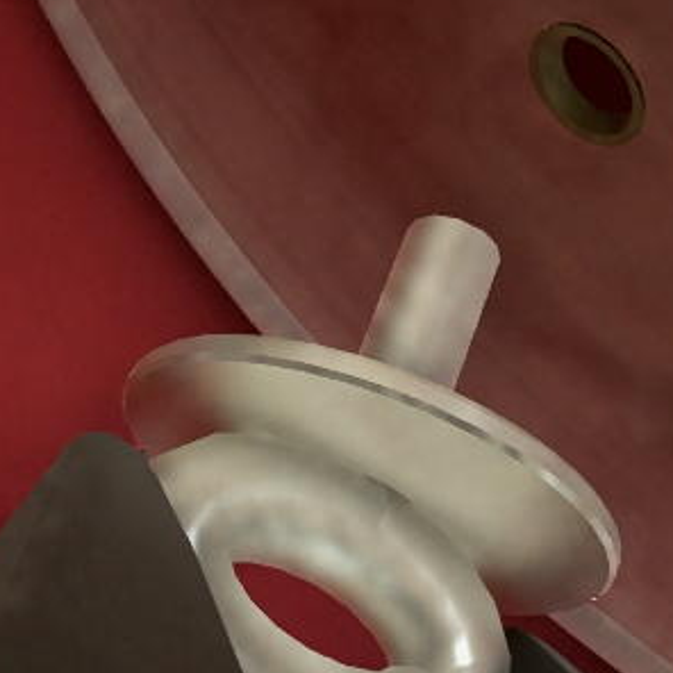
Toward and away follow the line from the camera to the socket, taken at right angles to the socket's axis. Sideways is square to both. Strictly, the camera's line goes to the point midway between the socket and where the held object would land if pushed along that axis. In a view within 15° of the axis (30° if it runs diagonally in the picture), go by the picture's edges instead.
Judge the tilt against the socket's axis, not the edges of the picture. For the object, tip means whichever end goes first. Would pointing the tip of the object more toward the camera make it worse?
No

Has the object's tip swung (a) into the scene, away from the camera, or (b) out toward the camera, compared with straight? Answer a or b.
a

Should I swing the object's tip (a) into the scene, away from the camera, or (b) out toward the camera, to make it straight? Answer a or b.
b

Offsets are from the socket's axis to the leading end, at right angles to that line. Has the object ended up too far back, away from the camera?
Yes

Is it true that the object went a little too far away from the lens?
Yes

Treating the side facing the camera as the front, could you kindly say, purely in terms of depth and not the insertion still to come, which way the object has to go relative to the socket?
Toward the front

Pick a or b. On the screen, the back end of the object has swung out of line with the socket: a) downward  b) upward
a

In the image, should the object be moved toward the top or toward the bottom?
Top

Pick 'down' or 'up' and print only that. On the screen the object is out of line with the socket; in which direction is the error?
down
